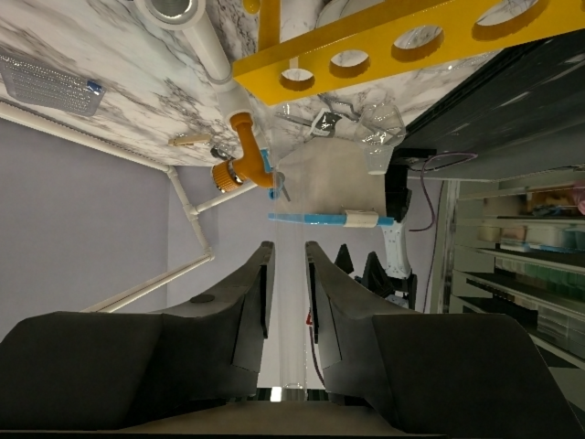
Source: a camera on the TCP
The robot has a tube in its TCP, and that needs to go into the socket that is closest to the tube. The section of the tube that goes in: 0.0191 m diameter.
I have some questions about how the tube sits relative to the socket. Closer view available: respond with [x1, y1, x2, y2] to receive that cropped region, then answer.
[190, 10, 400, 220]
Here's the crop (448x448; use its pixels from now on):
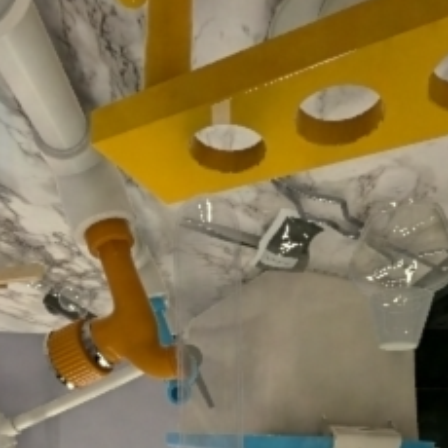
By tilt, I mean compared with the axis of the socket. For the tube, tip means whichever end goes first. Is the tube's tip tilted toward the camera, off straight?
Yes.
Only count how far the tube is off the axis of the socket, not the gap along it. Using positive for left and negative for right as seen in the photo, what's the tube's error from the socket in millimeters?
+5.8 mm
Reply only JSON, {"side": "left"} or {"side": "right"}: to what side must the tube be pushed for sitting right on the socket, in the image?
{"side": "right"}
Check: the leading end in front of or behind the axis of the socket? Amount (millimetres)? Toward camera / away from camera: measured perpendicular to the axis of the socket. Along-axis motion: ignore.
0.6 mm behind
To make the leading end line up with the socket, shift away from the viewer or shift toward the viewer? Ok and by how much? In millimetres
0.6 mm toward
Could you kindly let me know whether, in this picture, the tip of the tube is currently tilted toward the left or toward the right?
The tip is tilted toward the left.
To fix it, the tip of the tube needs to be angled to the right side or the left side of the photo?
It needs to be angled to the right side.
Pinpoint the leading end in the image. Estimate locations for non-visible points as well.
(205, 196)
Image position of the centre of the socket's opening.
(227, 150)
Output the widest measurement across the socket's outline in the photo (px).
76
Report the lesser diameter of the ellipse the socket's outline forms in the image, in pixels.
47
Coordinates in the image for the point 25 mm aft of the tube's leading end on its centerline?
(207, 285)
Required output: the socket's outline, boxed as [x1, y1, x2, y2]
[189, 125, 265, 172]
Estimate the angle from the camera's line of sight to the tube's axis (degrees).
68.4
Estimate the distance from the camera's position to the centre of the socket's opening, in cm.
15.9 cm
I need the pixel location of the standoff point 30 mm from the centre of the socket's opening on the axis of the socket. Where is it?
(223, 255)
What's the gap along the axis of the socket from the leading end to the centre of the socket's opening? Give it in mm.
13.0 mm
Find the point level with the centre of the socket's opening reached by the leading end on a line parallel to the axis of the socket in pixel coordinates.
(207, 151)
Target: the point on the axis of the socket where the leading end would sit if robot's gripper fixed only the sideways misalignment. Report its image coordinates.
(225, 196)
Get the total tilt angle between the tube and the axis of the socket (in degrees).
6.6
